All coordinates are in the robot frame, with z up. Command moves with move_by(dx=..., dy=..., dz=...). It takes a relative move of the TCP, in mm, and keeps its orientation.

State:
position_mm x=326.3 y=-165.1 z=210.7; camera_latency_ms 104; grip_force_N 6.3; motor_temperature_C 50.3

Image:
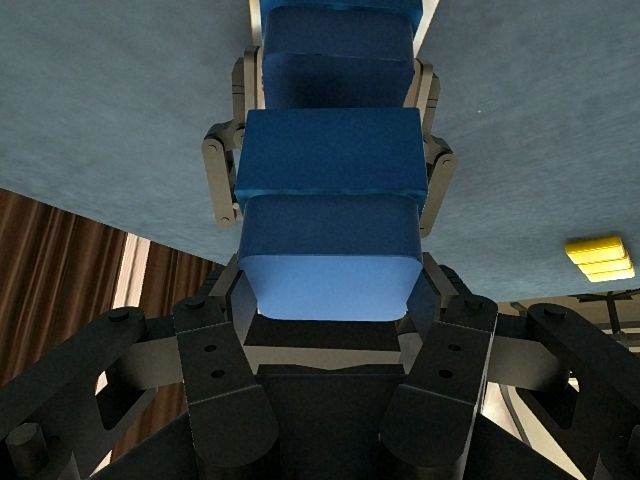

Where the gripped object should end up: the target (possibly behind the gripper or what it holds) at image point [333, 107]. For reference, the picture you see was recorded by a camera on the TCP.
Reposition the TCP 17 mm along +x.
move_by(dx=17.0, dy=0.0, dz=0.0)
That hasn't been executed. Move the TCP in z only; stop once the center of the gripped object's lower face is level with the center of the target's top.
move_by(dx=0.0, dy=0.0, dz=-23.0)
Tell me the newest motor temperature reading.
50.3 C
